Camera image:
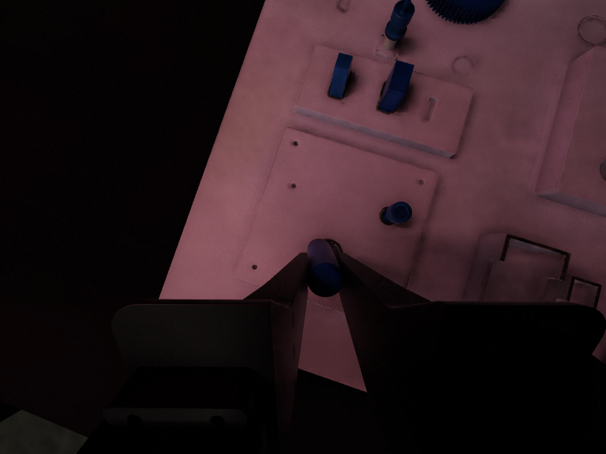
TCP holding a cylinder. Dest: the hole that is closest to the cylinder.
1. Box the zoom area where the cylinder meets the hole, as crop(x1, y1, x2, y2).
crop(270, 210, 370, 310)
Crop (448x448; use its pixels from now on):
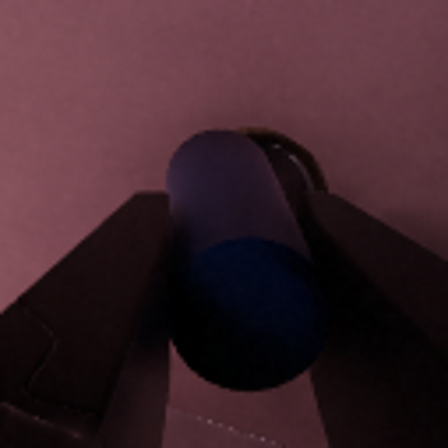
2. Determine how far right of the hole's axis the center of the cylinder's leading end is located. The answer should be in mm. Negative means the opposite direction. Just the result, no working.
-5.7
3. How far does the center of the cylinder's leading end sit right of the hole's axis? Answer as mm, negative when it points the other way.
-5.7
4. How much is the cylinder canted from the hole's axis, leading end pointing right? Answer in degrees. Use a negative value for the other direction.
0
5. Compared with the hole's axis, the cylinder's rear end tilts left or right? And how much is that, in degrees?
0°
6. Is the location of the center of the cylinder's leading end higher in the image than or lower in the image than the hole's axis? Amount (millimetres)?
higher, 3.6 mm
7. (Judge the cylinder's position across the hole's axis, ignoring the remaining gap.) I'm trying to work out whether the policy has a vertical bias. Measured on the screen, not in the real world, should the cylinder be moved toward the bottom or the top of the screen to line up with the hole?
Bottom
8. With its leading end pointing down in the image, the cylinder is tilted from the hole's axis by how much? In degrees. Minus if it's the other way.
-13
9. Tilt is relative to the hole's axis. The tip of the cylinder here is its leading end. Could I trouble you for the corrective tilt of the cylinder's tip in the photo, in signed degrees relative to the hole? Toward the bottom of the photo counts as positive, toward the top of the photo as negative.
+13°
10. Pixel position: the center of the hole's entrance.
(255, 203)
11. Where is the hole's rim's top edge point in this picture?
(255, 141)
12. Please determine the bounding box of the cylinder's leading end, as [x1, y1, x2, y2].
[165, 128, 272, 231]
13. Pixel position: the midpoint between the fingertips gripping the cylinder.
(222, 235)
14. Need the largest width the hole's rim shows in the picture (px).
125 px
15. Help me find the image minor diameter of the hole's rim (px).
122 px
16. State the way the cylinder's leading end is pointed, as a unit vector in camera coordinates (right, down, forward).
[0.01, -0.16, 0.99]
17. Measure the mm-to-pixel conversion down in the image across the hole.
6.7
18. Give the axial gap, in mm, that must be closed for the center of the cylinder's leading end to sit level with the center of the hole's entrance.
Unclear when looking along the axis: roughly 0 to 7 mm. A side view would settle it.
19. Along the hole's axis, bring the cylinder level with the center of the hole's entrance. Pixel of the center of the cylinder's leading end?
(217, 179)
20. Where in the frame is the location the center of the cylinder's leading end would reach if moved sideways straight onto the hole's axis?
(257, 204)
